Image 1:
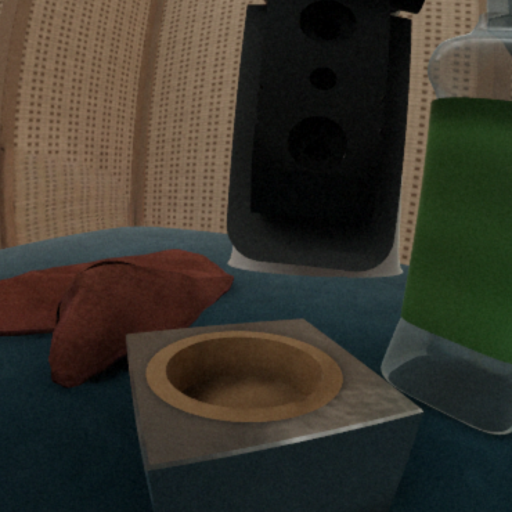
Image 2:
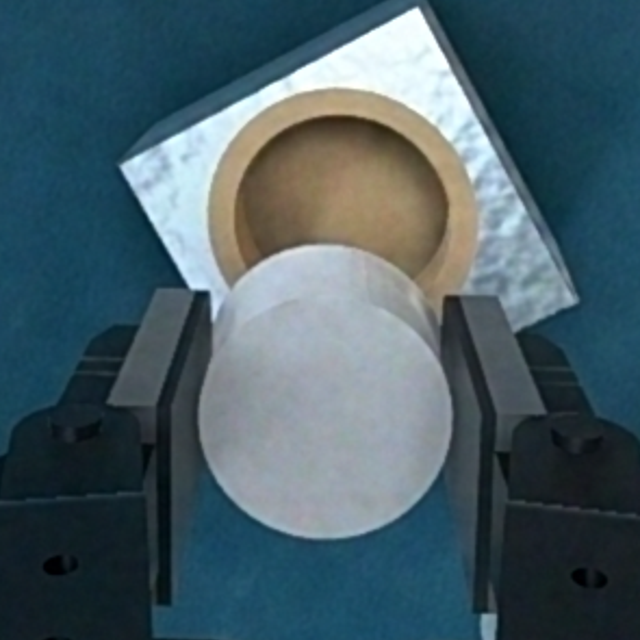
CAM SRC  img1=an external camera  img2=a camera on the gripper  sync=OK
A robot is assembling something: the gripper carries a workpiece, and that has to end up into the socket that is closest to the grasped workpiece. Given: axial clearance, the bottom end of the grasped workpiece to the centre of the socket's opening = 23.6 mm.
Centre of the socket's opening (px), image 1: (245, 366)
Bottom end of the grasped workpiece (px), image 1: (315, 262)
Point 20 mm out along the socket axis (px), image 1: (249, 274)
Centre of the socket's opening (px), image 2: (341, 222)
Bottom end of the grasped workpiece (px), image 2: (327, 363)
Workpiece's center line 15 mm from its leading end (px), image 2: (325, 407)
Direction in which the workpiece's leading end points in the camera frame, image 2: [0.02, -0.11, 0.99]
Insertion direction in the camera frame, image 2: [0.08, -0.17, 0.98]
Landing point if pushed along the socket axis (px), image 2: (337, 300)
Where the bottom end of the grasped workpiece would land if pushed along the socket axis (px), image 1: (302, 374)
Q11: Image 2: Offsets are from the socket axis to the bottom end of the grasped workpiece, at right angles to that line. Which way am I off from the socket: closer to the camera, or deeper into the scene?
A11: Deeper into the scene.
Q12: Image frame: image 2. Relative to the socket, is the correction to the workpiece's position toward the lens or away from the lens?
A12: Toward the lens
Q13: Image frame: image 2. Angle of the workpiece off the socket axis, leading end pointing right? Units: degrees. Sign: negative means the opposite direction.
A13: -2
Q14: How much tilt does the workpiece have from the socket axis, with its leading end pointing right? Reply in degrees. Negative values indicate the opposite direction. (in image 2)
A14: -2
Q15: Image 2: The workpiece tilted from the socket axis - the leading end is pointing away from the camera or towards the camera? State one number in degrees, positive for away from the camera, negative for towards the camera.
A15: 4
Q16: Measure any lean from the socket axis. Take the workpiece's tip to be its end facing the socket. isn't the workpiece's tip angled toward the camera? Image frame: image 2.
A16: no
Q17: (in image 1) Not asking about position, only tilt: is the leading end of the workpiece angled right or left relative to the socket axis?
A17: Right
